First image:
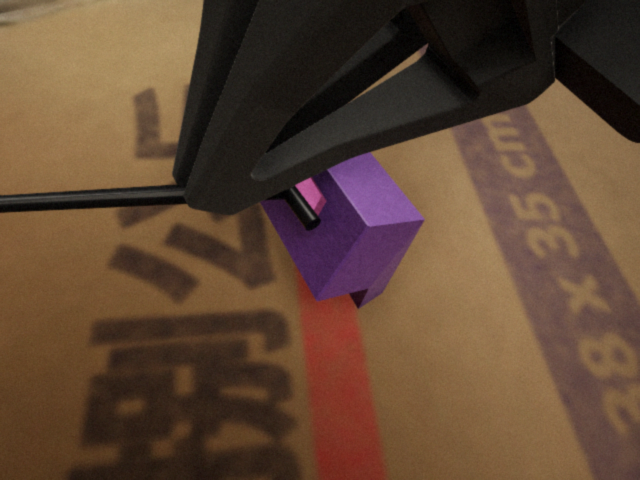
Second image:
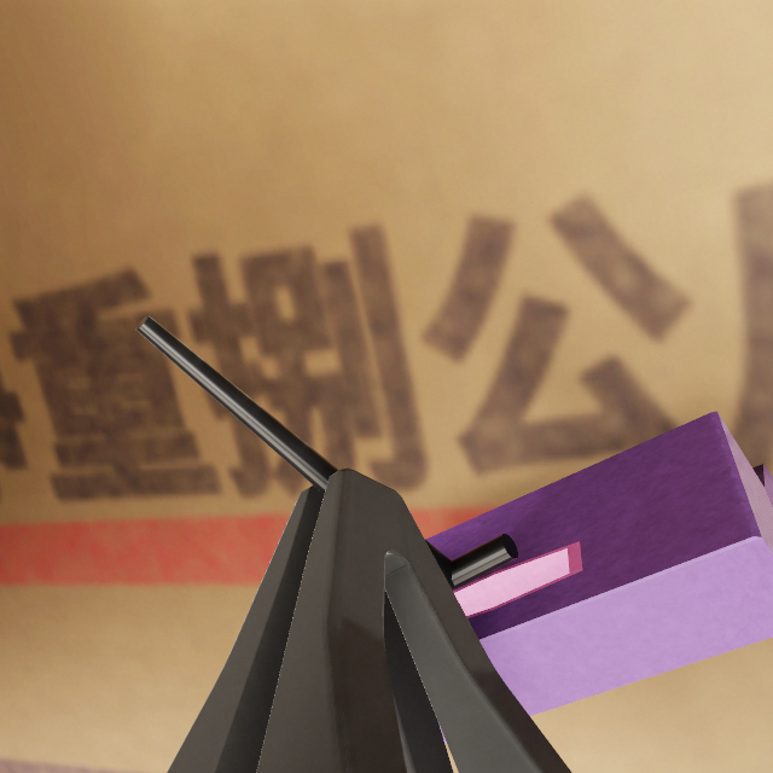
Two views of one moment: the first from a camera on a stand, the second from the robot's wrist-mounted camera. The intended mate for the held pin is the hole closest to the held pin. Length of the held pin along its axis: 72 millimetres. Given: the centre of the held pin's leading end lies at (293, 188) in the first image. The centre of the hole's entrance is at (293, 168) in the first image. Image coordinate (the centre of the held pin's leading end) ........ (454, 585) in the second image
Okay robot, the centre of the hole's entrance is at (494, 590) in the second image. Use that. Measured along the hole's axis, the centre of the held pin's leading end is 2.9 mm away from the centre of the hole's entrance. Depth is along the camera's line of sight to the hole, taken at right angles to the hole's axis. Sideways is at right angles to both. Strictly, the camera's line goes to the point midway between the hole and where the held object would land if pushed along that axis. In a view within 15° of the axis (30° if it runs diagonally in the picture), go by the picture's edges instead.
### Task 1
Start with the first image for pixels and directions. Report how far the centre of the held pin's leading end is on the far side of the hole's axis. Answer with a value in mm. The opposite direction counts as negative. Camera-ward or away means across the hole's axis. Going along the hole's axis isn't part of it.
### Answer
-3.7

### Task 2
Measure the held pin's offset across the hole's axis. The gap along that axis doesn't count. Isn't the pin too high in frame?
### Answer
No

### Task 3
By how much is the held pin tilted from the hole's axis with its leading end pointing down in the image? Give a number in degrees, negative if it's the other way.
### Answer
0

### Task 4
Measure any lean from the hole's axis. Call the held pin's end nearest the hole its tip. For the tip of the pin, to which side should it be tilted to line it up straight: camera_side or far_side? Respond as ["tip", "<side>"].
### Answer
["tip", "camera_side"]

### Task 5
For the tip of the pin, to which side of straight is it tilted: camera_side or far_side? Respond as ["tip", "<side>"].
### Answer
["tip", "far_side"]
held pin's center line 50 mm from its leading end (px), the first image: (105, 198)
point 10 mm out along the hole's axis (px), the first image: (264, 168)
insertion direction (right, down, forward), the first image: [0.79, -0.11, 0.61]
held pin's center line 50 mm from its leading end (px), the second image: (253, 416)
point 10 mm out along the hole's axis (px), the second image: (463, 554)
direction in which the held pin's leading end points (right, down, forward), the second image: [0.66, 0.62, 0.42]
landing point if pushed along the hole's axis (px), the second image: (463, 595)
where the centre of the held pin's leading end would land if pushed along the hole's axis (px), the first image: (301, 187)

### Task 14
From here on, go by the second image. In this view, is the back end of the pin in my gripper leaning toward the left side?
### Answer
Yes

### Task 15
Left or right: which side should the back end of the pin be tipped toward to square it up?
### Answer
Right

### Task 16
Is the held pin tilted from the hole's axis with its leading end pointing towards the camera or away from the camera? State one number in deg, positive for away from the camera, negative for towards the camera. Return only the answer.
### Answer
1

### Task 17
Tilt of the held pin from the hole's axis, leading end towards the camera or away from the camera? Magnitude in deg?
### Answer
away, 1°
